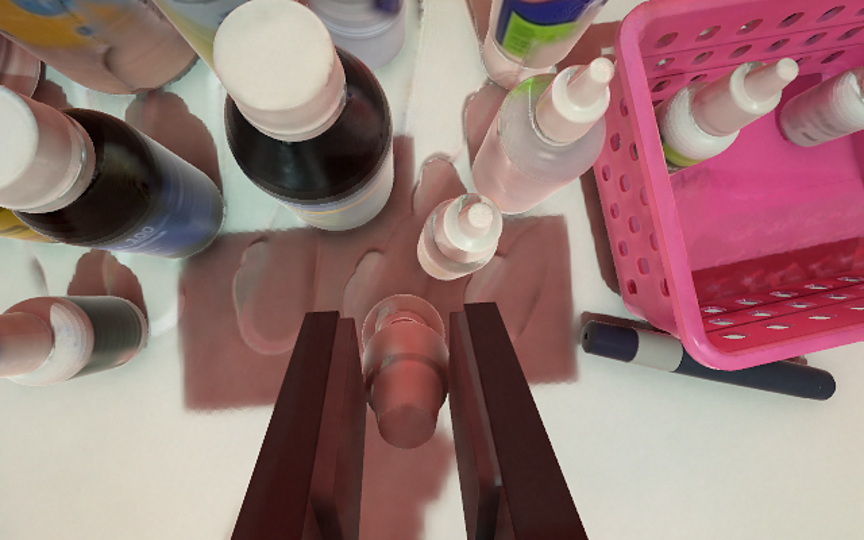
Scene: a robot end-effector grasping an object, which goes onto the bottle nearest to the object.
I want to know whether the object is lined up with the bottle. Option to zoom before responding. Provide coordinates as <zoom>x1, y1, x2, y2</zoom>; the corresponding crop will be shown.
<zoom>320, 270, 520, 470</zoom>
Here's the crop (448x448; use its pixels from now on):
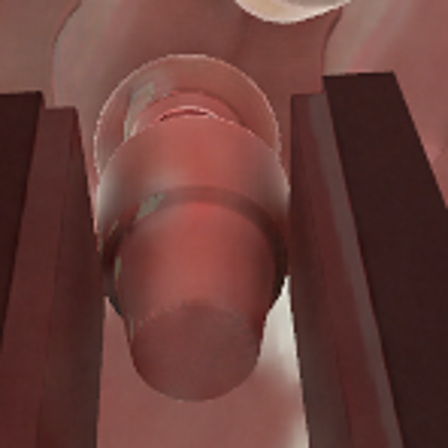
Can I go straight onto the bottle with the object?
No. Tilt the object's back end 21.4° toward the top of the picture, pivoting on its leading end. Then push it straight on.
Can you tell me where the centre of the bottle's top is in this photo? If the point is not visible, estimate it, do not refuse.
[188, 161]
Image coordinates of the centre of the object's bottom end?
[193, 200]
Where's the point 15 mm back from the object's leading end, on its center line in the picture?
[194, 287]
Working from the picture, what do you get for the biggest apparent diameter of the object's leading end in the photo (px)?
193
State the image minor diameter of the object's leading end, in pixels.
169
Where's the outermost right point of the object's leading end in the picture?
[289, 199]
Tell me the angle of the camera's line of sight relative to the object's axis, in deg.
29.8
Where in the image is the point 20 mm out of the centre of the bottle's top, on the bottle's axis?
[189, 179]
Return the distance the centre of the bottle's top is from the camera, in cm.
13.6 cm
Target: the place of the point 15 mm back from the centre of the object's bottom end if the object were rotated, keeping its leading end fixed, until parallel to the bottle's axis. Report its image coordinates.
[195, 226]
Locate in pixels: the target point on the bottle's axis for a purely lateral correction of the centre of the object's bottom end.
[190, 197]
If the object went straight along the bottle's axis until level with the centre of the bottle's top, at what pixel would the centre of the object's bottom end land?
[190, 163]
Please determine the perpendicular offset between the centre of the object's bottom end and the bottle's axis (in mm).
0.4
